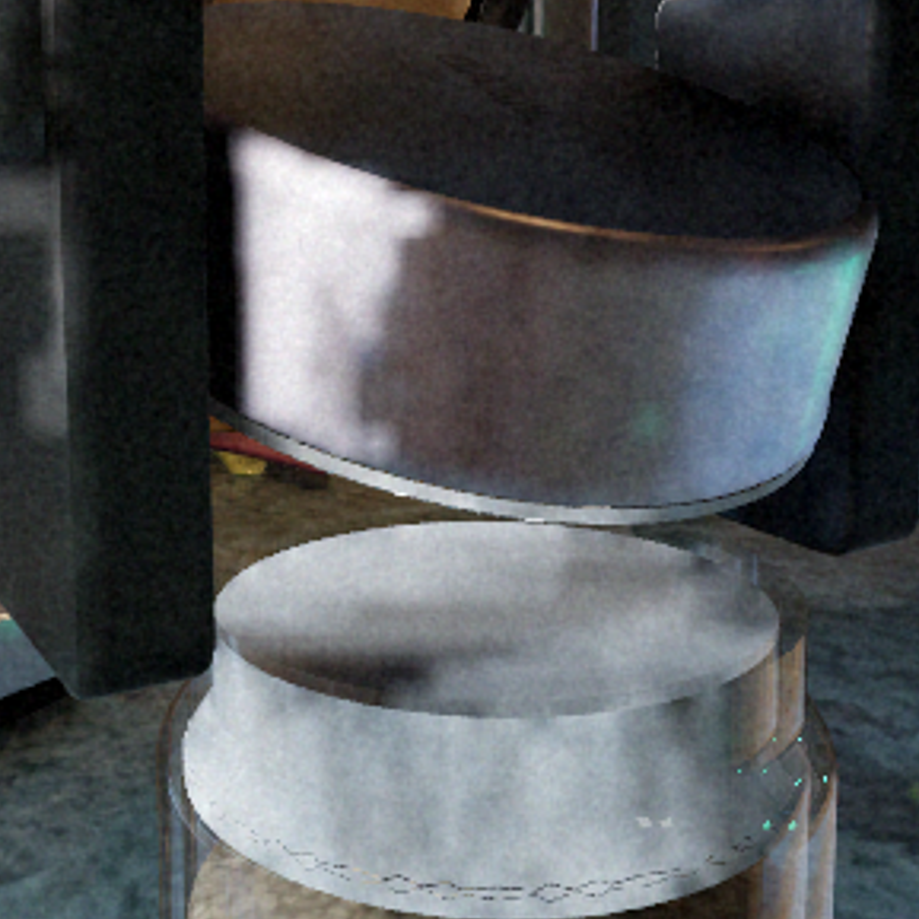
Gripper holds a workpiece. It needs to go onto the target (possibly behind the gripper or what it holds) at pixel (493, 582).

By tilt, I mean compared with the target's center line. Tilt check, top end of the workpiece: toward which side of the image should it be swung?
Left
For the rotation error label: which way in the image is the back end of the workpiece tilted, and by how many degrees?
Right, 12.6°
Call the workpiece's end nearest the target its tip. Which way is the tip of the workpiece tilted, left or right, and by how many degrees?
Left, 12.6 degrees
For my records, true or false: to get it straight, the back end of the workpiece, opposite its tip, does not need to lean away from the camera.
False
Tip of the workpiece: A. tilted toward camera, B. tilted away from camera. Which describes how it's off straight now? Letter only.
B
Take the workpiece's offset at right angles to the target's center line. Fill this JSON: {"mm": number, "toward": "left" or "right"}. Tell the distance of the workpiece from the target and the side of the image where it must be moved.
{"mm": 1.9, "toward": "right"}
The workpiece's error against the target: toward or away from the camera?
Toward
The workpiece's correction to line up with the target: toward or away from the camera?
Away
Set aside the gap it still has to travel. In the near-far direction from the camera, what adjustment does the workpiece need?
Move it farther from the camera.
